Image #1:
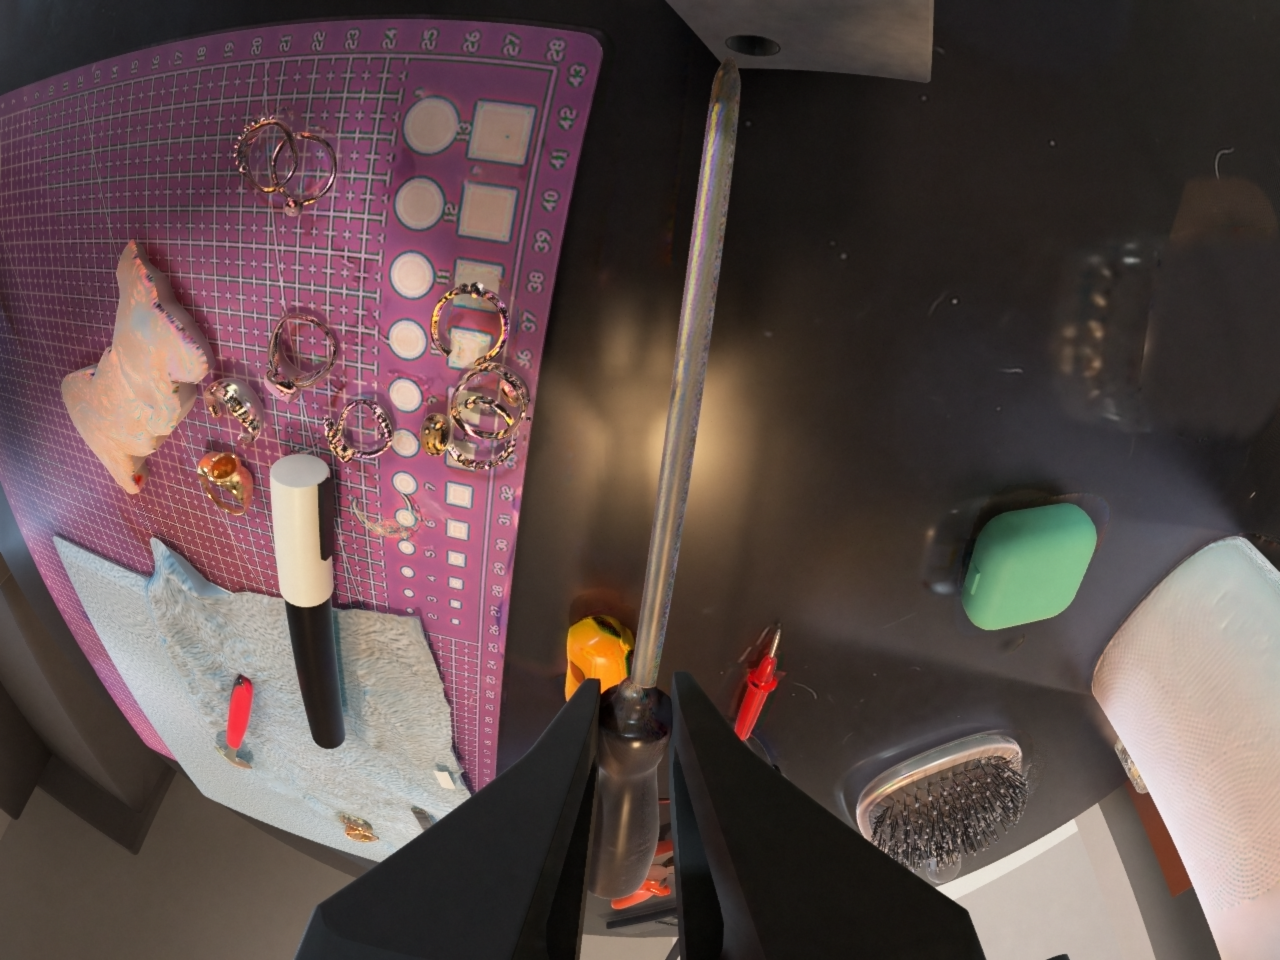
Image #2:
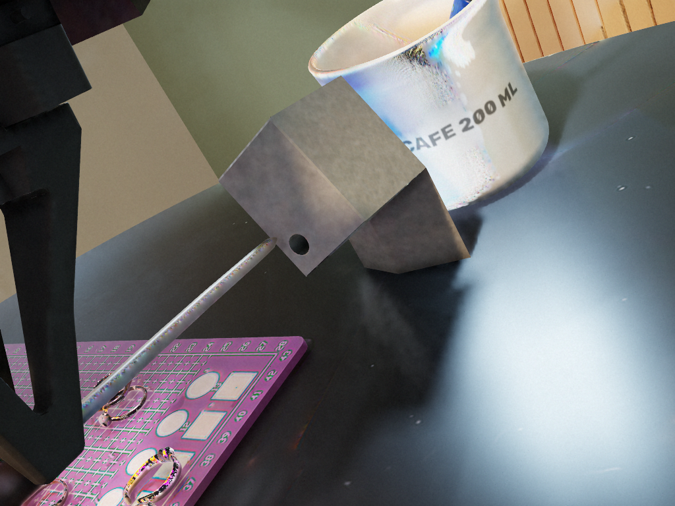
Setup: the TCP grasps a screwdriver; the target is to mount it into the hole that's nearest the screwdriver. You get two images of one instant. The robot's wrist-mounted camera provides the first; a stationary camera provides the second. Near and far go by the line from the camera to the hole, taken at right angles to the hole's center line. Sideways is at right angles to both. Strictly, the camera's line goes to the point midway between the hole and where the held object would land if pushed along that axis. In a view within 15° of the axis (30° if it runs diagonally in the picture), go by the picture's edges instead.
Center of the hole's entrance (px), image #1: (752, 45)
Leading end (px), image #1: (730, 56)
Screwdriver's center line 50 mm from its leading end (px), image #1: (679, 400)
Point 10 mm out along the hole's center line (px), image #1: (746, 104)
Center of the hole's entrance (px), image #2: (298, 244)
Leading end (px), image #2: (276, 238)
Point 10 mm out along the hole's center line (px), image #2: (282, 257)
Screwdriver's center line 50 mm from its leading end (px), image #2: (181, 319)
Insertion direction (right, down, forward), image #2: [0.47, -0.42, 0.77]
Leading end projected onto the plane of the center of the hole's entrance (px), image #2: (284, 232)
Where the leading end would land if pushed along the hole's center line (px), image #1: (733, 27)

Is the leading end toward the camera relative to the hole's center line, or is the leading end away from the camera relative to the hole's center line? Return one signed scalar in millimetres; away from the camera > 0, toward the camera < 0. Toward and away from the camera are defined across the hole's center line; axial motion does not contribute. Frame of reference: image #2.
+1.6

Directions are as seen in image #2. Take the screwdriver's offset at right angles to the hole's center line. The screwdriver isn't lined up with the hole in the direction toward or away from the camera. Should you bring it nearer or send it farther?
Nearer

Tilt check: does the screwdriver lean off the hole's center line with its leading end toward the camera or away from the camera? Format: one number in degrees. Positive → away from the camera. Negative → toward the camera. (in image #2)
-2

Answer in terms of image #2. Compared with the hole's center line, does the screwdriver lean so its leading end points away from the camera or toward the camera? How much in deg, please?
Toward, 2°

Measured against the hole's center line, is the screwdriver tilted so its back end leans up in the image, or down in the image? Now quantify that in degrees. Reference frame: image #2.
Down, 2°
